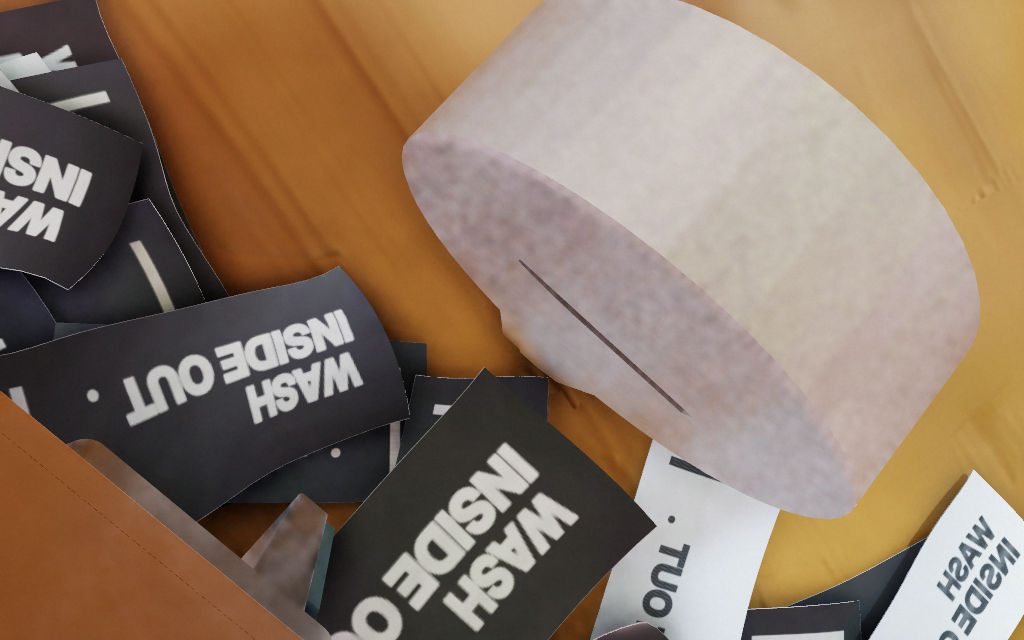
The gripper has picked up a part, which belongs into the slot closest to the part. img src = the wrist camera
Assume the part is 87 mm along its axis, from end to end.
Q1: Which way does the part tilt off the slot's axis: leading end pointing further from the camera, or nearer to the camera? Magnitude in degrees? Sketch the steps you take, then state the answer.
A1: If it were straight, the part would be seen about 83° from end-on
It's seen about 87° from end-on
Its tail end leans 87 - 83 = 4° further from the camera, so its leading end points nearer to the camera
Answer: nearer, 4 degrees
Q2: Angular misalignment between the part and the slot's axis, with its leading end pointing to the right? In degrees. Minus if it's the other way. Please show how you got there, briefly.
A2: Leading end at (573, 442)
30 mm back along its center line: (454, 580)
If it were straight, that would be at (456, 584)
The difference has a component of 3.5 px to the left
At about 6.17 px/mm, that's 3.5 / 6.17 = 0.6 mm
Its tail end leans asin(0.6 / 30) = 1° that way, so its leading end points to the right
Answer: 1
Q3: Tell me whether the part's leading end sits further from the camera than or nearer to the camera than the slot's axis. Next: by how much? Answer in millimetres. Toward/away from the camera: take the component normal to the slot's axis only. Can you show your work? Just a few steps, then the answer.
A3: Leading end at (573, 442), slot at (604, 339)
Gap along the axis ≈ 17.6 mm
Pushed straight in, it lands at (637, 365)
Its miss has a component of 1.4 px nearer to the camera
Scale that way ≈ 1.39 px/mm
Offset = 1.4 / 1.39 = 1.0 mm
Answer: nearer, 1.0 mm
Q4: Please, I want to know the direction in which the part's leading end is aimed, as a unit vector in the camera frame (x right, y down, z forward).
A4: [0.66, -0.74, 0.12]
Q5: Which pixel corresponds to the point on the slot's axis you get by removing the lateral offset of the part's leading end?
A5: (540, 415)
